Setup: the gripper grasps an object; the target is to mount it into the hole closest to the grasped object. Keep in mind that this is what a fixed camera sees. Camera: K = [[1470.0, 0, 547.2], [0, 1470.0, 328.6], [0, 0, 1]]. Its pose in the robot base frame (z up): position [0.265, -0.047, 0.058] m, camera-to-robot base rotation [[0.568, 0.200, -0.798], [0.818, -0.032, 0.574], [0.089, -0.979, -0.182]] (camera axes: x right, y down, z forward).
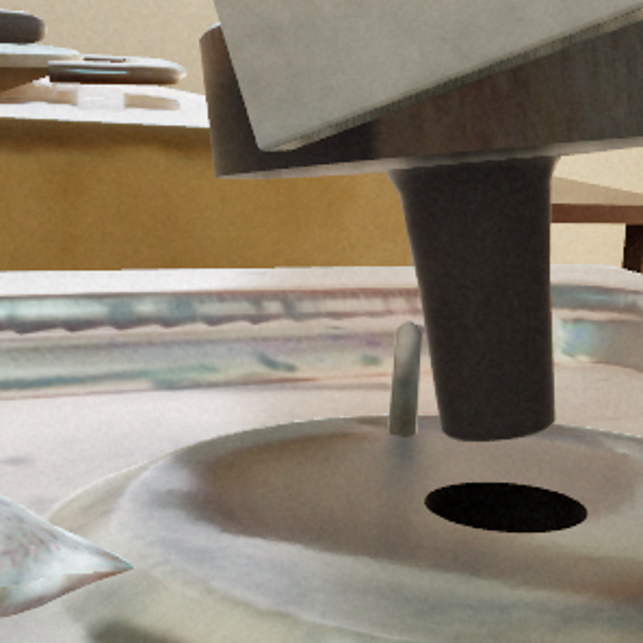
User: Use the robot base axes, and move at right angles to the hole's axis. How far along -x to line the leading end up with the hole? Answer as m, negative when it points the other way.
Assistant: 0.000
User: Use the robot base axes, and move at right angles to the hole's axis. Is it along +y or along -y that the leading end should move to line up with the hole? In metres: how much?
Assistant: +y, 0.002 m
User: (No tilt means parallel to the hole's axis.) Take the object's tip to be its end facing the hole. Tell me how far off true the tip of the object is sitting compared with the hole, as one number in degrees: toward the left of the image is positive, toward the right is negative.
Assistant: -10°
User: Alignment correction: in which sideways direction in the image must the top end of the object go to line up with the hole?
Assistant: Right
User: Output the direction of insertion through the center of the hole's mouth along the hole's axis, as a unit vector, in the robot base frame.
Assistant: [0.00, 0.00, -1.00]
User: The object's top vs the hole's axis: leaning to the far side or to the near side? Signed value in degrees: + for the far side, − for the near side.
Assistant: 5
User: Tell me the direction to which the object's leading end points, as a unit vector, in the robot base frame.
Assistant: [0.16, 0.10, -0.98]
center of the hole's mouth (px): (506,506)
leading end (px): (499,431)
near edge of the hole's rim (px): (504,532)
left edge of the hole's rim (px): (424,499)
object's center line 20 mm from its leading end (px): (484,275)
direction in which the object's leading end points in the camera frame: [0.09, 0.99, 0.11]
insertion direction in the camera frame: [-0.09, 0.98, 0.18]
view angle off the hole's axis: 73°
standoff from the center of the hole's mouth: 0.010 m
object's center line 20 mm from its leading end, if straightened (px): (512,276)
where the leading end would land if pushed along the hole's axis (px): (492,508)
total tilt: 11°
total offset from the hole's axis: 0.002 m
